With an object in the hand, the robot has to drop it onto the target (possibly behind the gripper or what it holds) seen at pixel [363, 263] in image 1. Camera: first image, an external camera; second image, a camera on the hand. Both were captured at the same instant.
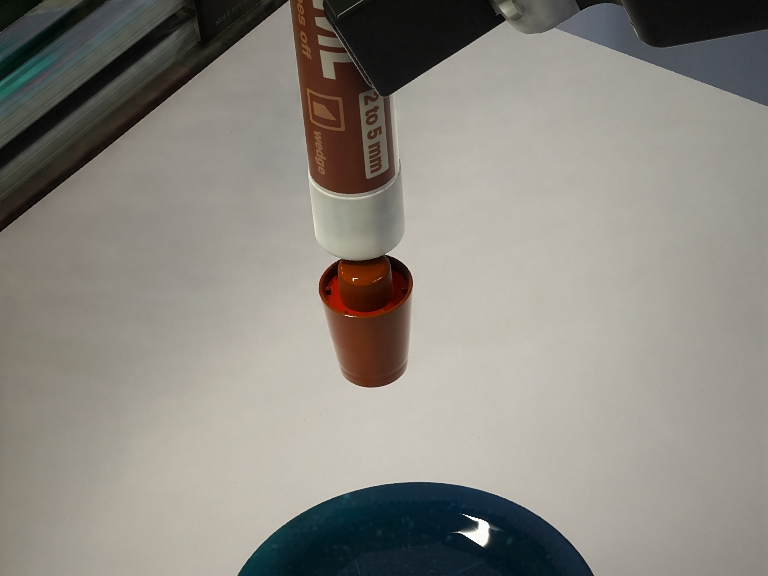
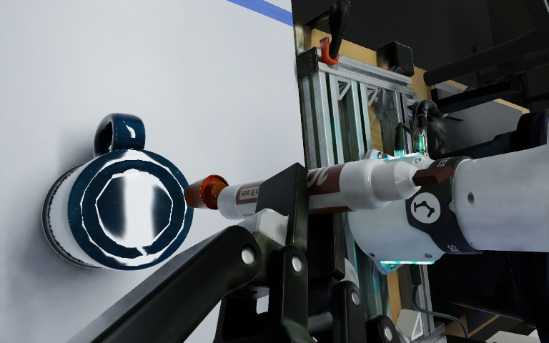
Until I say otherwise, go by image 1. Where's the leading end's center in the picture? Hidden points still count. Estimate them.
(360, 230)
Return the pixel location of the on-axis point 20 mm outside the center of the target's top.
(355, 186)
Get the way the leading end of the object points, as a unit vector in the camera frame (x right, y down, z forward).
[0.06, 0.72, 0.70]
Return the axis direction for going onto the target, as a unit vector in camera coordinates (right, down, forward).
[0.07, 0.72, 0.69]
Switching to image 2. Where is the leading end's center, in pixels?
(232, 202)
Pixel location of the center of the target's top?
(220, 191)
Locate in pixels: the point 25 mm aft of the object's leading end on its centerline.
(260, 199)
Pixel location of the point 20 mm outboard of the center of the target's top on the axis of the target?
(242, 187)
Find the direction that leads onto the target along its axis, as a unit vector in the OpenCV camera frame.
[-0.64, 0.14, 0.76]
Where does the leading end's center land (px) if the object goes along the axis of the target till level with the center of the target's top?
(230, 203)
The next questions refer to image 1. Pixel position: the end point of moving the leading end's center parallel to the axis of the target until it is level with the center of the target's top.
(360, 235)
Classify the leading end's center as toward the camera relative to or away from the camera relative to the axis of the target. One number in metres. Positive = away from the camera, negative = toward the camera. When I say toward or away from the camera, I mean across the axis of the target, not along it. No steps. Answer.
+0.0085
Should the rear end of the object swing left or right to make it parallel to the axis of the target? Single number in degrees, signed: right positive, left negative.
-1
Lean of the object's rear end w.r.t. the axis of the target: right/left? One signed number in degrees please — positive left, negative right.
-1
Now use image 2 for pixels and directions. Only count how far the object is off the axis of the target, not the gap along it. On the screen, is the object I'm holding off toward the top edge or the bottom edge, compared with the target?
bottom
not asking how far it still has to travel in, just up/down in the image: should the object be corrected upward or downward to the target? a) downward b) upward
b
